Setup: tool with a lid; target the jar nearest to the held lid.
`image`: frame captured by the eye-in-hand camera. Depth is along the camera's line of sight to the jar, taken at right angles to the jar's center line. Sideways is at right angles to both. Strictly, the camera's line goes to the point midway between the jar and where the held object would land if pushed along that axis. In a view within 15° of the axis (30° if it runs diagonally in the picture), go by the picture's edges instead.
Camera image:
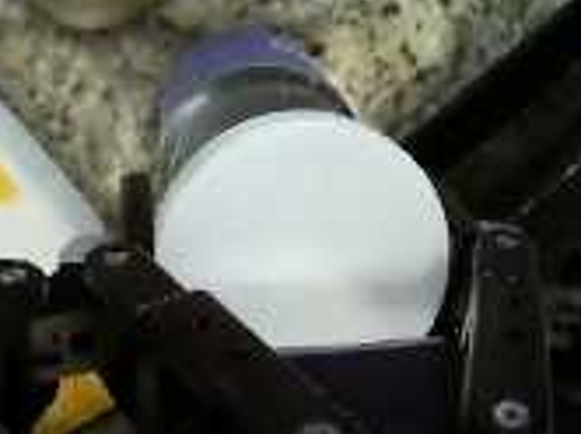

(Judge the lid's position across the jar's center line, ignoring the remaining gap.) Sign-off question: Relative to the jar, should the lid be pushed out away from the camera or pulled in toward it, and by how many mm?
Out away from the camera, 4.0 mm
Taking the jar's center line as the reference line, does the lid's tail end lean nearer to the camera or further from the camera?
nearer
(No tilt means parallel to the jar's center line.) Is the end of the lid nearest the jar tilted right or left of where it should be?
left
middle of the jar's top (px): (271, 191)
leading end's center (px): (297, 260)
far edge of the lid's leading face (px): (343, 378)
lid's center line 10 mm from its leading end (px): (307, 275)
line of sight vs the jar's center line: 26°
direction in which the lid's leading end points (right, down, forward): [-0.07, -0.18, 0.98]
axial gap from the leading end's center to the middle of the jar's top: 45.1 mm
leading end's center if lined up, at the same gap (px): (303, 274)
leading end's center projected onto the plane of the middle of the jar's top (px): (266, 180)
